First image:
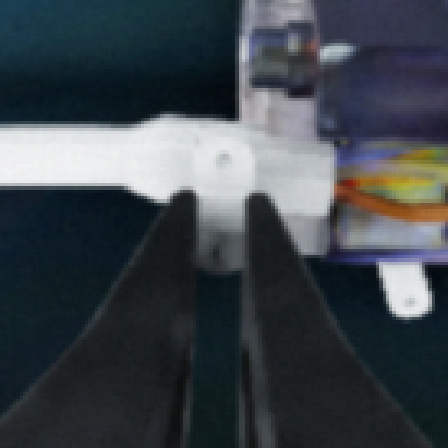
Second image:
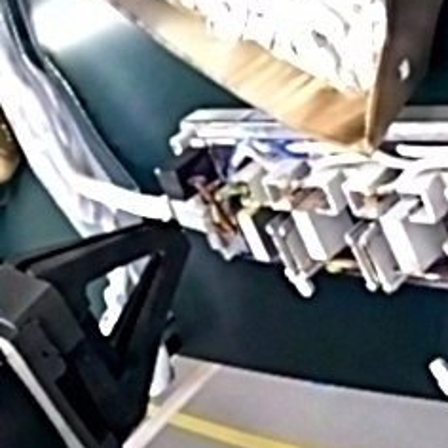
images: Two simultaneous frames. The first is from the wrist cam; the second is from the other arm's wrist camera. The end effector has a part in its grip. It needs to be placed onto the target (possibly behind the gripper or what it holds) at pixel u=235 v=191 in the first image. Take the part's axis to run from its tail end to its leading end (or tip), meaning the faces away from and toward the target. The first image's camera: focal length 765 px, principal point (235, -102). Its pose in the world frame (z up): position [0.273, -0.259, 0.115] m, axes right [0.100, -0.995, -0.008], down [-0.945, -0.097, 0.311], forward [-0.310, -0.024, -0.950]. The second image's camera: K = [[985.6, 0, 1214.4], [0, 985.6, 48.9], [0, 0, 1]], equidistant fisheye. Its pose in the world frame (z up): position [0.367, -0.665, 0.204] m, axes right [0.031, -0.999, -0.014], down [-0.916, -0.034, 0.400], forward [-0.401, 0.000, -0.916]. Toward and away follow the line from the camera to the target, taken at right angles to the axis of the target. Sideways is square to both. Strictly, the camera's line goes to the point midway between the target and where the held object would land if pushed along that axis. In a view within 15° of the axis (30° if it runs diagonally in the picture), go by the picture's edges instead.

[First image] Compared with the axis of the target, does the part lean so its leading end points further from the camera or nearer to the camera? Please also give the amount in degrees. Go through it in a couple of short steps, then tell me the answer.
If it were straight, the part would be seen about 39° from end-on
It's seen about 38° from end-on
Its tail end leans 39 - 38 = 1° nearer to the camera, so its leading end points further from the camera
=> further, 1°

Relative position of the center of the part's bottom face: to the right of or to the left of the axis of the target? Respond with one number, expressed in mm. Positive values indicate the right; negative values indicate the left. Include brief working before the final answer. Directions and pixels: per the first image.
Leading end at (222, 192), target at (235, 191)
Gap along the axis ≈ 4.5 mm
Pushed straight on, it lands at (223, 170)
Its miss has a component of 12.3 px to the left
Scale that way ≈ 7.17 px/mm
Offset = 12.3 / 7.17 = 1.7 mm
=> -1.7

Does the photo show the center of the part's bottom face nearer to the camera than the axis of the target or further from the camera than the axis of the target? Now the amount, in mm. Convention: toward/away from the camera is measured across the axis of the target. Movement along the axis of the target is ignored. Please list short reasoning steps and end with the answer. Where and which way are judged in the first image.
The first image: leading end at (222, 192), target at (235, 191)
The second image: leading end at (175, 219), target at (187, 221)
Let g be the gap along the axis, d the offset away from the first image's camera, and s the offset to the right in the first image
s ≈ -1.7 mm
In the first image it looks 0.1 mm out along the axis: 0.63 g + 0.78 d + 0.01 s = 0.1
In the second image it looks 4.4 mm out along the axis: 0.92 g + 0.12 d - 0.36 s = 4.4
Solving: g = 4.6 mm, d = -3.5 mm
=> nearer, 3.5 mm
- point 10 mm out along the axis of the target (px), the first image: (234, 244)
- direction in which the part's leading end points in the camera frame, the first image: [0.01, -0.29, 0.96]
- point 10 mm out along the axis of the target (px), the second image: (172, 234)
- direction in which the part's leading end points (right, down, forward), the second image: [0.02, -0.38, 0.92]
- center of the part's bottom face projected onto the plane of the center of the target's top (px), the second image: (182, 213)

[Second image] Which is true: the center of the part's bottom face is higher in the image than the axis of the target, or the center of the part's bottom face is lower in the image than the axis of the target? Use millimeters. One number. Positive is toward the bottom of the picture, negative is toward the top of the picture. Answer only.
-3.9

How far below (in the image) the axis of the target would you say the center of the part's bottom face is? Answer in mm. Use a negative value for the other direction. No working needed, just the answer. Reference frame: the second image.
-3.9
